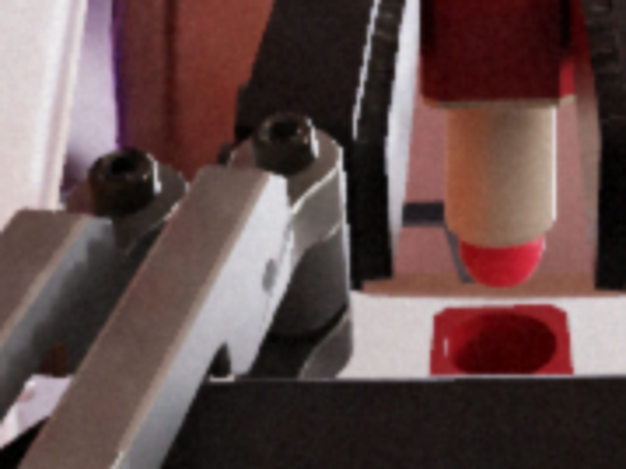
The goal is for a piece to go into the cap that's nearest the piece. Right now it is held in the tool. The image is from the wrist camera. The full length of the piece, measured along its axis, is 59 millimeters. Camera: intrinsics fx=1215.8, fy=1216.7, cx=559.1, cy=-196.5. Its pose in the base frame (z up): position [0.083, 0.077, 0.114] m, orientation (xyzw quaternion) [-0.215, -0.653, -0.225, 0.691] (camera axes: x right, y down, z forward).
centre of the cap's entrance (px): (501, 344)
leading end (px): (501, 280)
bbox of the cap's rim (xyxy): [444, 312, 557, 379]
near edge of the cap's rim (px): (501, 380)
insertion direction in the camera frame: [0.00, 0.99, 0.16]
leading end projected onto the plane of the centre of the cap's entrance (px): (501, 362)
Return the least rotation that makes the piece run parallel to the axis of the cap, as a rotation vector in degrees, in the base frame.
[0, 0, 2]
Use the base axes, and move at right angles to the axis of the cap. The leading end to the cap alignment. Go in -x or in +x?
-x
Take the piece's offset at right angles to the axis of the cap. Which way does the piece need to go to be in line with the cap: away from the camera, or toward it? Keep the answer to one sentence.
It needs to go away from the camera.
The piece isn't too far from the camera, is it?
No, it isn't.
